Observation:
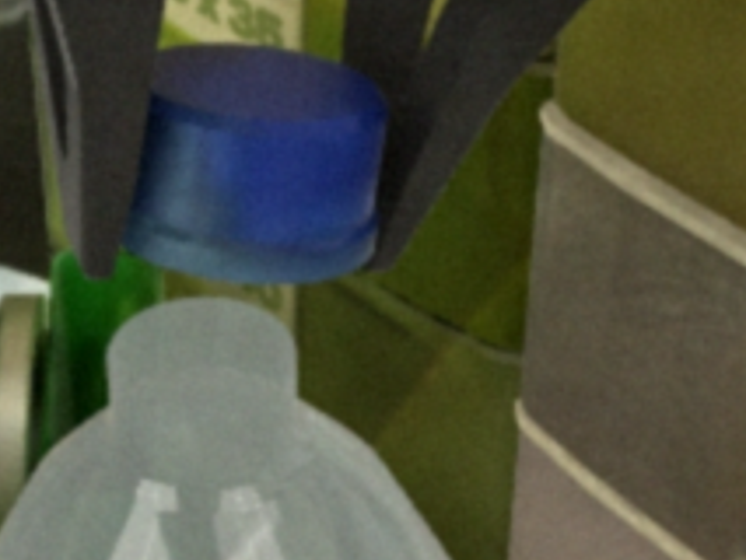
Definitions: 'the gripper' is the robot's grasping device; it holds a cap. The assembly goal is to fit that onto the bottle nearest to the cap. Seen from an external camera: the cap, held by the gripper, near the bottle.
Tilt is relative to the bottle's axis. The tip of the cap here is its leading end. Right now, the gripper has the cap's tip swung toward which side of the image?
Left
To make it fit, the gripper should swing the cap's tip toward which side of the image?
Right
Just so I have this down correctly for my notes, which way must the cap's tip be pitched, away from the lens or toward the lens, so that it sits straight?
Away
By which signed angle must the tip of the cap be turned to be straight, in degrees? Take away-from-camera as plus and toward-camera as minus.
+12.8°
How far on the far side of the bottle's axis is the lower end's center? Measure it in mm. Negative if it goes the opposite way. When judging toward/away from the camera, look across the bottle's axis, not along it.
-2.8
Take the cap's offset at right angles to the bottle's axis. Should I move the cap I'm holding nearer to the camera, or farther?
I should move it farther.
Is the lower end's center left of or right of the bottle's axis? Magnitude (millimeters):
5.3 mm right
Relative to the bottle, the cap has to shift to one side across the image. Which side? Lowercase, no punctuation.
left
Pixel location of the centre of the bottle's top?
x=200, y=353
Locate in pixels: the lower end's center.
x=236, y=227
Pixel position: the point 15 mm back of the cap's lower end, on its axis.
x=250, y=117
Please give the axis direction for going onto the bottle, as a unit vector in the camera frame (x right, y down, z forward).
[0.11, 0.79, 0.61]
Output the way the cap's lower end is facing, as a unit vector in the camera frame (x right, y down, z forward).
[-0.06, 0.90, 0.44]
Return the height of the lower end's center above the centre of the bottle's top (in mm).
22.9
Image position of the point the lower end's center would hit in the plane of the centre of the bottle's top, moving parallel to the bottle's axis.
x=240, y=364
